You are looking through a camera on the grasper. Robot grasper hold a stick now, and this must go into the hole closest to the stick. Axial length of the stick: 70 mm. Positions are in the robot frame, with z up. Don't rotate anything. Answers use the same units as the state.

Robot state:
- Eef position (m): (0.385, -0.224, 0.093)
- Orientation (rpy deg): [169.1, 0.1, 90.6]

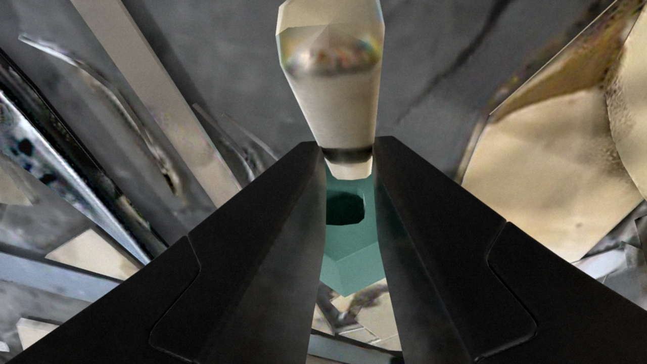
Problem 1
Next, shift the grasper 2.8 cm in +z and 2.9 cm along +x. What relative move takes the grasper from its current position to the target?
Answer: (0.029, 0.000, 0.028)
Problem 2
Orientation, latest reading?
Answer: [169.1, 0.1, 90.6]
